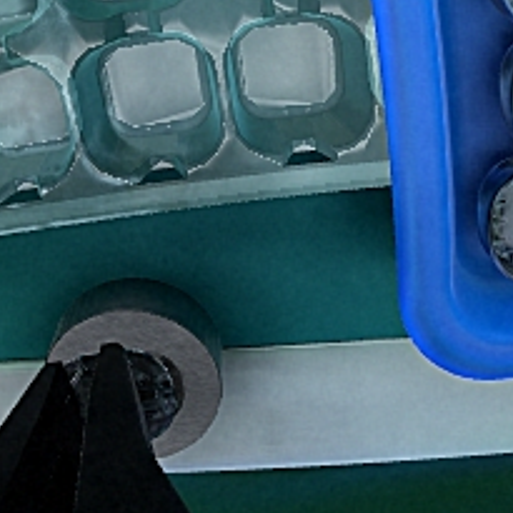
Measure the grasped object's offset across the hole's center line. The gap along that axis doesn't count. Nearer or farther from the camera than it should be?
nearer
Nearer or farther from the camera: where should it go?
farther
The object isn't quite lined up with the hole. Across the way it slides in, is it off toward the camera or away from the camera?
toward
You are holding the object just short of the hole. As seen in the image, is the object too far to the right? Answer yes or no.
No
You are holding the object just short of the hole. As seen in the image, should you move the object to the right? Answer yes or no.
Yes
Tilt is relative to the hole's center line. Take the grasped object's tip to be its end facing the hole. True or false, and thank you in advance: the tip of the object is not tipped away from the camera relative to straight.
False
